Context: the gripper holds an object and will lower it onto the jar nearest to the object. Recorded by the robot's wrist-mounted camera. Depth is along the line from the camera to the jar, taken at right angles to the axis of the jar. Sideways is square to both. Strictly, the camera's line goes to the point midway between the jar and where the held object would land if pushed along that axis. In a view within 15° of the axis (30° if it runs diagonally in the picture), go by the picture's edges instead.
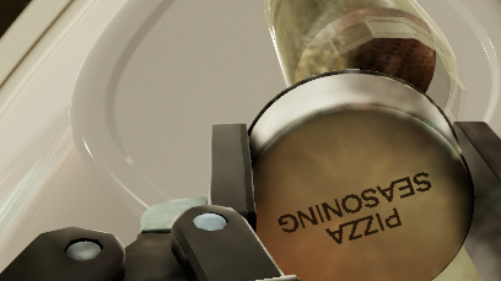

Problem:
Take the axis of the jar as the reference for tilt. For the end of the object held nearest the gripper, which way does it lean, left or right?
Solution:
left
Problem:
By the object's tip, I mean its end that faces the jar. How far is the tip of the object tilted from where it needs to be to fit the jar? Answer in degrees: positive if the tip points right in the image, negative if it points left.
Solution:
+4°
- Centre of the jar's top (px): (387, 108)
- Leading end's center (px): (349, 170)
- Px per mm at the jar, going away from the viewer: 3.9
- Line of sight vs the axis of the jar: 29°
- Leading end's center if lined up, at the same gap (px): (413, 155)
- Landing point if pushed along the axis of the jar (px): (330, 121)
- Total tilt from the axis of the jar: 5°
